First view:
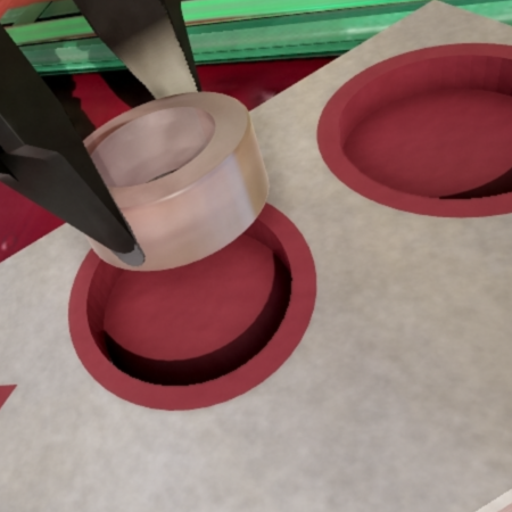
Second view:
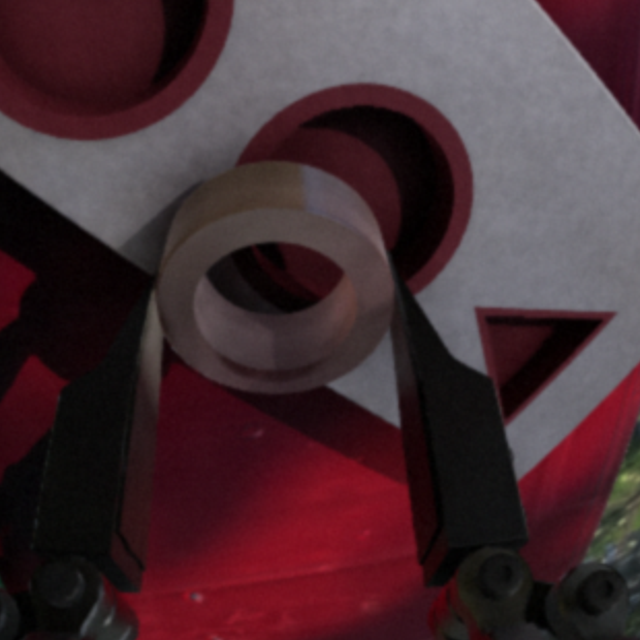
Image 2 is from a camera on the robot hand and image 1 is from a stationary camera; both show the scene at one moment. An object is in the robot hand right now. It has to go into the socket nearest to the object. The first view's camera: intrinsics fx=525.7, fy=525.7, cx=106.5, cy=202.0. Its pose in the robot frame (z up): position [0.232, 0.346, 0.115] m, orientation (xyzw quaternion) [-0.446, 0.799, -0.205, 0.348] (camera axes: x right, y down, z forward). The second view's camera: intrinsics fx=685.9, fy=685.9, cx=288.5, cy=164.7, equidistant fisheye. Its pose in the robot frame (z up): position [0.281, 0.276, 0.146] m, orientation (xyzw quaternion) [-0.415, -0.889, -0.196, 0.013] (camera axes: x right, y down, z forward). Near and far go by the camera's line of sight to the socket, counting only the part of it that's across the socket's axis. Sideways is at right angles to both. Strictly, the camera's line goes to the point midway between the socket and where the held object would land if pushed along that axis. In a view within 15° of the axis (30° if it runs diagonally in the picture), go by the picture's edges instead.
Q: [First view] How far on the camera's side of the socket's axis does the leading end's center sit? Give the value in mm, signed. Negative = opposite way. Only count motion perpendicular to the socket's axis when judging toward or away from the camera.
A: -17.3
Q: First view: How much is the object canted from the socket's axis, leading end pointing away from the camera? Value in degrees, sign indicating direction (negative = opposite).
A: -11.0
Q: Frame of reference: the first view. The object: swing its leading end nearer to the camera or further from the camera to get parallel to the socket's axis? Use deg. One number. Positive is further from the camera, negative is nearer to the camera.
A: 11.0
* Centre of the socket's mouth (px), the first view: [182, 283]
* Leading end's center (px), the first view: [174, 204]
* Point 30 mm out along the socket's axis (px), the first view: [133, 190]
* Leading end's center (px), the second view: [274, 257]
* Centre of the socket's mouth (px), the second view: [354, 211]
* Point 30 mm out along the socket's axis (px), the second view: [404, 283]
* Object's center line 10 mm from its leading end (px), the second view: [275, 288]
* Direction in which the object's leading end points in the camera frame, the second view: [-0.02, -0.44, 0.90]
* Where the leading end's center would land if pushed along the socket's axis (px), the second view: [270, 247]
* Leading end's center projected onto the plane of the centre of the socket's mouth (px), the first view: [180, 217]
